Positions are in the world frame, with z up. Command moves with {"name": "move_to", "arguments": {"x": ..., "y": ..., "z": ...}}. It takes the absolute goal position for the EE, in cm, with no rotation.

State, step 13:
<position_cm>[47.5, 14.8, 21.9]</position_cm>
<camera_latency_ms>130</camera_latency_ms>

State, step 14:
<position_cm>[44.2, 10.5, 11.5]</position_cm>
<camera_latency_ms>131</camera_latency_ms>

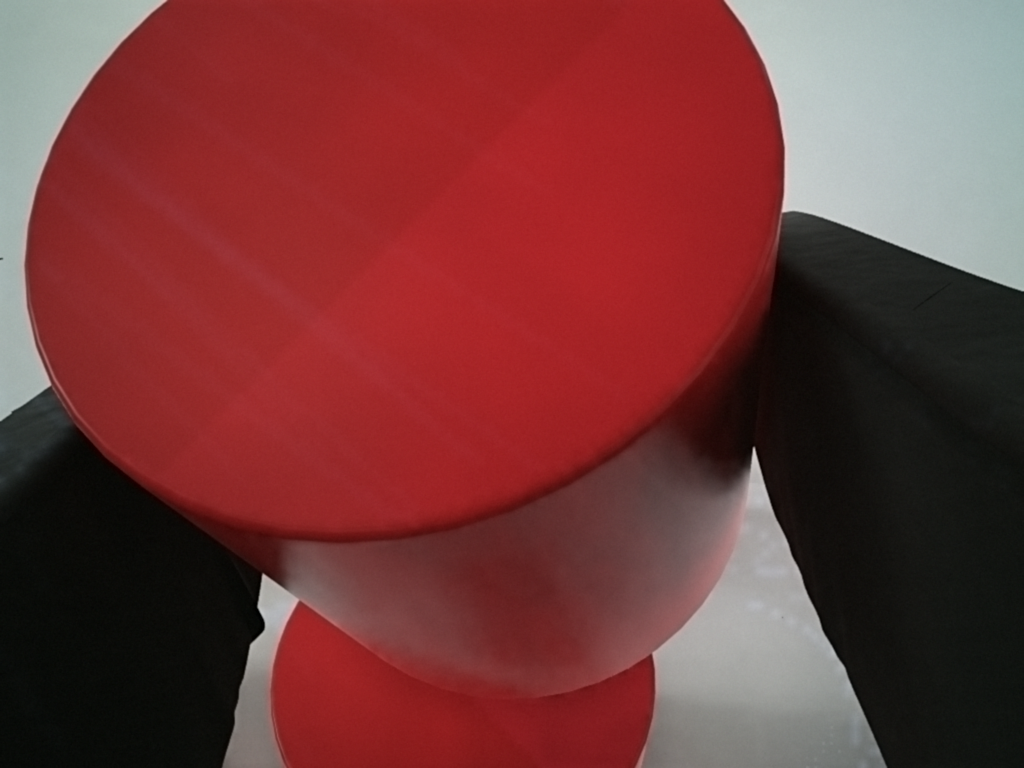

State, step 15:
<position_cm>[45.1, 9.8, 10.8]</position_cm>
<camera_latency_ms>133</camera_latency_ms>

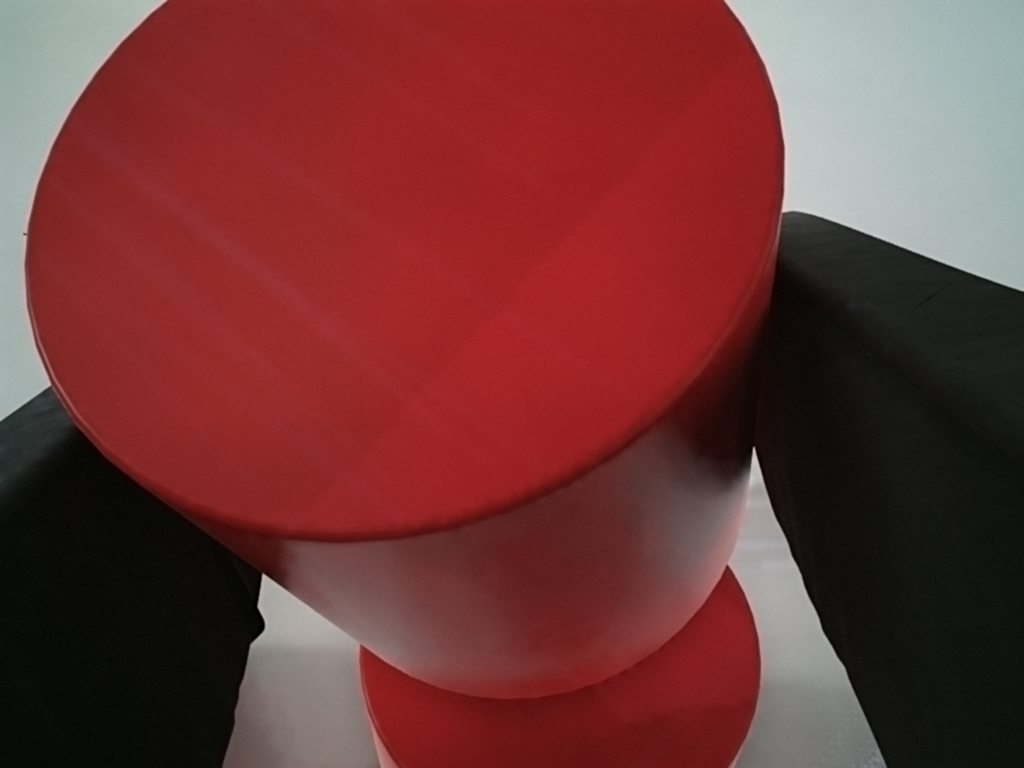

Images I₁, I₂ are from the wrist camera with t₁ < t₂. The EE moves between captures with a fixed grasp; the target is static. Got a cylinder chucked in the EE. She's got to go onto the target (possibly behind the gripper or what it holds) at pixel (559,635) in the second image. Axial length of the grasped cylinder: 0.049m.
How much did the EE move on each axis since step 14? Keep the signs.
[0.9, -0.7, -0.7]

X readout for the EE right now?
45.1 cm

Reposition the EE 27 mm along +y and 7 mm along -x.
{"name": "move_to", "arguments": {"x": 44.4, "y": 12.5, "z": 10.8}}

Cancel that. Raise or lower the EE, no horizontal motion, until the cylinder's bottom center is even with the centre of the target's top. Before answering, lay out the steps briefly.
Now at [45.1, 9.8, 10.8]
Move by [0.0, 0.0, -2.3]
x: 45.1 + 0.0 = 45.1
y: 9.8 + 0.0 = 9.8
z: 10.8 - 2.3 = 8.5
Final answer: {"name": "move_to", "arguments": {"x": 45.1, "y": 9.8, "z": 8.5}}
